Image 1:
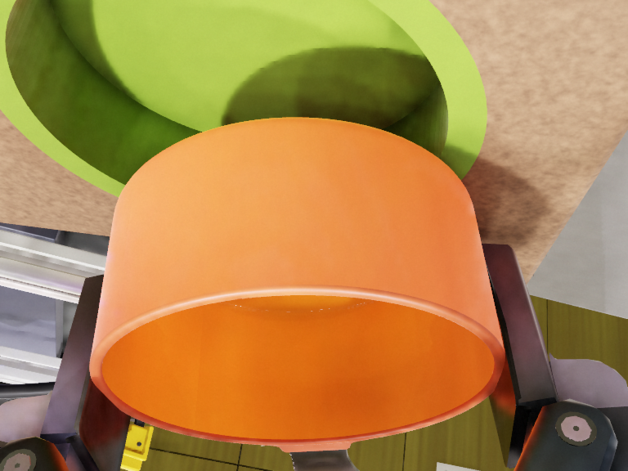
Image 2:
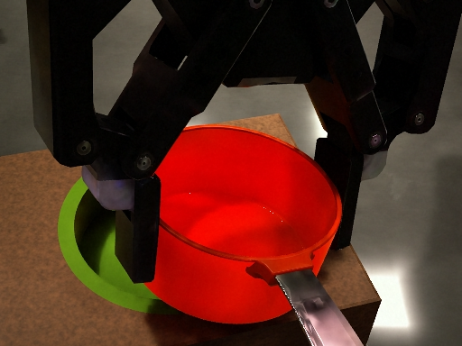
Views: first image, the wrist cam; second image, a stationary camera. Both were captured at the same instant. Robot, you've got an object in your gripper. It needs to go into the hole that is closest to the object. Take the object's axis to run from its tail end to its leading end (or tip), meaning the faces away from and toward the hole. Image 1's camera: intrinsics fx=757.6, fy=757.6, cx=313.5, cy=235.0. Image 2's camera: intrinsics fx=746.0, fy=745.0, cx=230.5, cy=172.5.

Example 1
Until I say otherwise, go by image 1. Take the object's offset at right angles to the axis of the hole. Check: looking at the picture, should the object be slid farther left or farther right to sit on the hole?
Farther left

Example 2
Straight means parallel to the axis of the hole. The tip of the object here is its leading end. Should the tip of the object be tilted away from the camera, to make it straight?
No

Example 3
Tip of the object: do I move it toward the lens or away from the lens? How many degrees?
Toward the lens, 5.7°

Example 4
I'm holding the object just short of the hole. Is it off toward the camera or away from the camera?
It's off away from the camera.

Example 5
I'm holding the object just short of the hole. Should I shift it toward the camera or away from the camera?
I should shift it toward the camera.

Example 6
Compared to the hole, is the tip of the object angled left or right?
Left.

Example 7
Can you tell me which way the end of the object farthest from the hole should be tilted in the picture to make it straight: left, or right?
Left

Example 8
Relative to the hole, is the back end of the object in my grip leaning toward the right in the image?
Yes
